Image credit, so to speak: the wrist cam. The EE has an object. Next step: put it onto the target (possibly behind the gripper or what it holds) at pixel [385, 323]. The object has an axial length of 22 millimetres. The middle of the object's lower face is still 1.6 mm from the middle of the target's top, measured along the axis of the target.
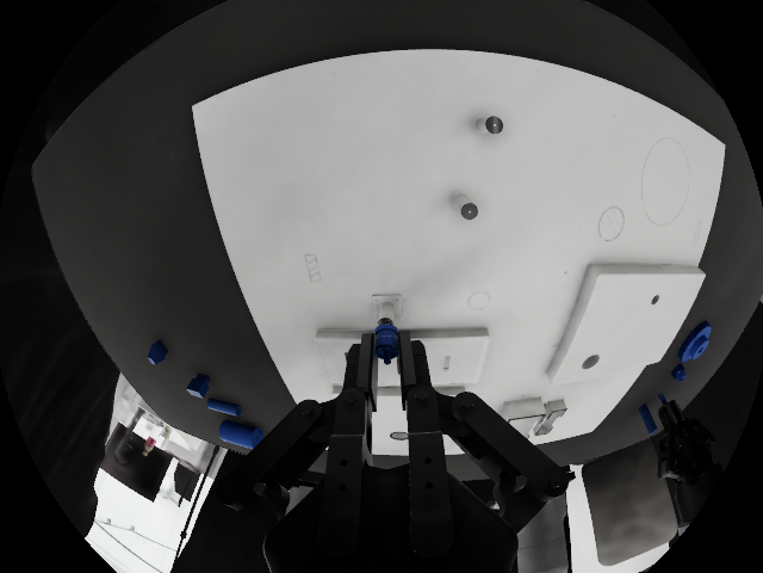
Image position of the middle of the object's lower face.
[386, 332]
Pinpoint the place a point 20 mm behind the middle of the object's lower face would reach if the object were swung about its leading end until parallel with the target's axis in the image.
[383, 358]
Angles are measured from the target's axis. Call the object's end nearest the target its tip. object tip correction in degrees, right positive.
5
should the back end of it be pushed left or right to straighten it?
left
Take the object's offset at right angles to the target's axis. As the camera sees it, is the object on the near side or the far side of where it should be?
the far side
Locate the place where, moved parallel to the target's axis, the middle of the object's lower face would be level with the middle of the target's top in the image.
[386, 330]
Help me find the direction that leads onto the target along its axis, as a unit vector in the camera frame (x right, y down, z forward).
[0.09, -0.55, 0.83]
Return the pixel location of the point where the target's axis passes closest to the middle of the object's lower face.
[385, 325]
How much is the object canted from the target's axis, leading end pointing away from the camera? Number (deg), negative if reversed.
-2
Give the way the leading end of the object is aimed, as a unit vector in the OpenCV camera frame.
[0.00, -0.59, 0.81]
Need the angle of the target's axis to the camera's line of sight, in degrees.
41°
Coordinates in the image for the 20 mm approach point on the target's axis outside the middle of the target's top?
[382, 349]
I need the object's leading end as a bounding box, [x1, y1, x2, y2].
[373, 323, 398, 340]
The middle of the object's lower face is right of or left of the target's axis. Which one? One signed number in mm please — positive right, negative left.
1.0
